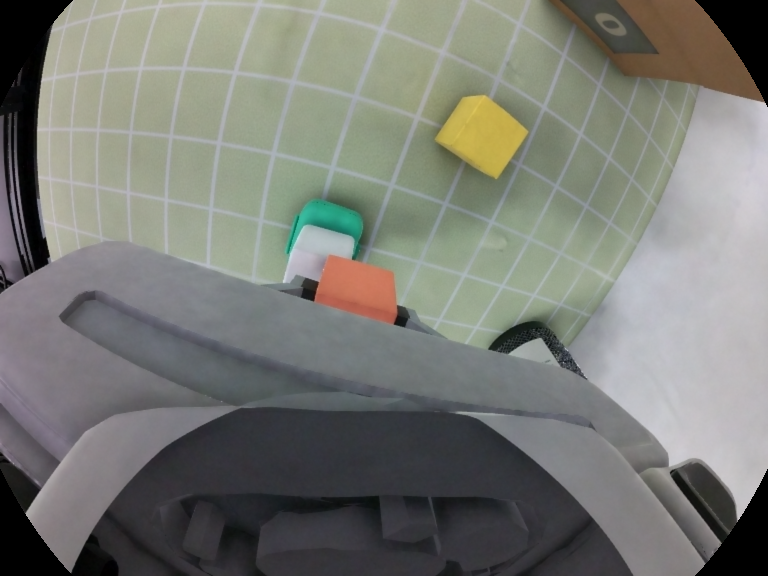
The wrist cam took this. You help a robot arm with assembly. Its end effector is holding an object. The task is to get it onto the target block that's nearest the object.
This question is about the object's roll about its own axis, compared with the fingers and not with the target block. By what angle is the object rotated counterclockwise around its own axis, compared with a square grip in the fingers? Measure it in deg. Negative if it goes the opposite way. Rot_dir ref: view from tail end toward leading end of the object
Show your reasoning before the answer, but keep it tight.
Across its leading end, its midline runs from (322, 282) to (384, 298)
Square in the fingers, that would run from (323, 280) to (384, 299)
So it's rolled about 4° counterclockwise
So: +4

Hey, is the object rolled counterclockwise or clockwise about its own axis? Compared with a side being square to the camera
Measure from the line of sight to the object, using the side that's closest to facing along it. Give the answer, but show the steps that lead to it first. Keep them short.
Across its leading end, its midline runs from (322, 282) to (384, 298)
Square to the camera, that would run from (322, 284) to (385, 295)
So it's rolled about 5° clockwise
So: Clockwise

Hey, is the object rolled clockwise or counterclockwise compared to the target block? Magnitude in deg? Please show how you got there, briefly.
Across its leading end, its midline runs from (322, 282) to (384, 298)
Matched to the target block, that would run from (323, 280) to (384, 299)
So it's rolled about 4° counterclockwise
So: Counterclockwise, 4 degrees

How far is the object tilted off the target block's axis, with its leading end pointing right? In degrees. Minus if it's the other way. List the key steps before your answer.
Leading end at (353, 290)
10 mm back along its center line: (352, 301)
If it were straight, that would be at (353, 301)
The difference has a component of 1.9 px left
At about 1.97 px/mm, that's 1.9 / 1.97 = 1.0 mm
Its tail end leans asin(1.0 / 10) = 6° that way, so its leading end points right
So: +6
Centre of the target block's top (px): (313, 280)
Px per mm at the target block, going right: 1.8
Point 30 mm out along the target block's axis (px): (306, 315)
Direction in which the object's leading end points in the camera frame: [0.01, -0.55, 0.84]
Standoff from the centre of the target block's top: 4.3 mm
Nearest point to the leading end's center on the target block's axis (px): (312, 285)
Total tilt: 6 degrees
